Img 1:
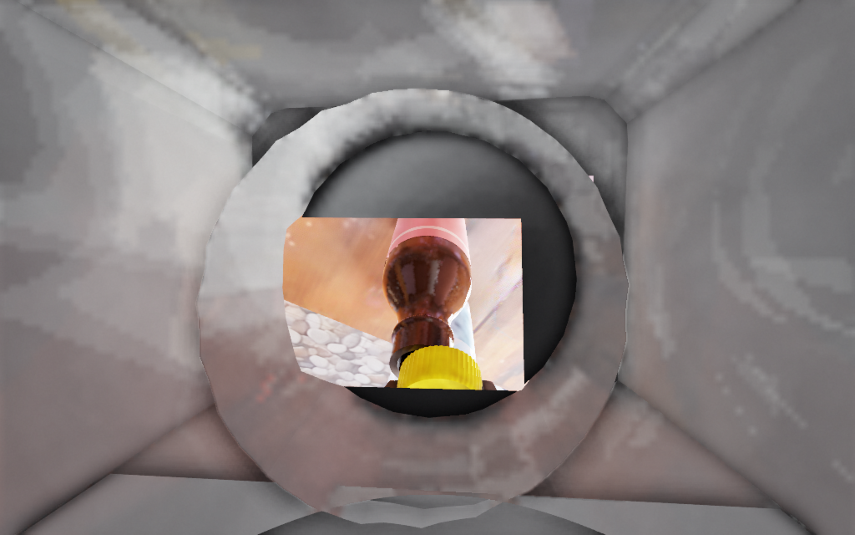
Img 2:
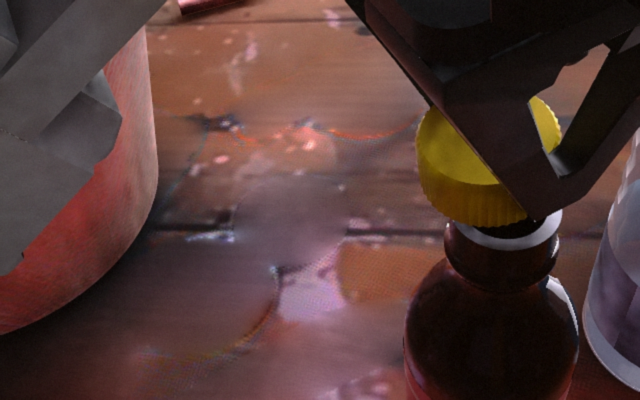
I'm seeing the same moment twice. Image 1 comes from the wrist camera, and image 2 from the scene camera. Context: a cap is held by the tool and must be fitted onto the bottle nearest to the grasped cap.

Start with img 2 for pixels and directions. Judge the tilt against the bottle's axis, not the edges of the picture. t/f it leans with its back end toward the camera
true
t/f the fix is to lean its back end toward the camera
false
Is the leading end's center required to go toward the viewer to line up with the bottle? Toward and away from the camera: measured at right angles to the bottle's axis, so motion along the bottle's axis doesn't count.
yes
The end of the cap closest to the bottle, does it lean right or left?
It leans right.
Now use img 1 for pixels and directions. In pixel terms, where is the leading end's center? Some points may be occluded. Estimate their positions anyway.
(440, 376)
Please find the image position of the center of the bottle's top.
(420, 366)
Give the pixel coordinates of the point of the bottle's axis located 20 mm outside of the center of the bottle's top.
(417, 414)
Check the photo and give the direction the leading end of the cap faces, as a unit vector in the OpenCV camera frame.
[0.06, -0.47, 0.88]
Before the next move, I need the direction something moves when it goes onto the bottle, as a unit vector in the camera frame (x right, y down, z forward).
[0.04, -0.56, 0.83]
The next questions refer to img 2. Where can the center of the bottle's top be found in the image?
(504, 206)
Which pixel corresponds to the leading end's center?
(487, 171)
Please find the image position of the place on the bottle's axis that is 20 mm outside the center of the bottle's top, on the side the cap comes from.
(512, 144)
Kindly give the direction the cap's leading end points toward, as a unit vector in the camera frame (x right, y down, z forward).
[0.20, 0.59, 0.78]
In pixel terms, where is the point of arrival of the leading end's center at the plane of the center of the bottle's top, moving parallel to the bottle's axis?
(486, 184)
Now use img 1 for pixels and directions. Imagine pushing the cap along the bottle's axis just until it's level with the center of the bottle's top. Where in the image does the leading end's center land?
(440, 366)
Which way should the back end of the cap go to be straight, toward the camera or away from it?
Away from the camera, by 5.7°.
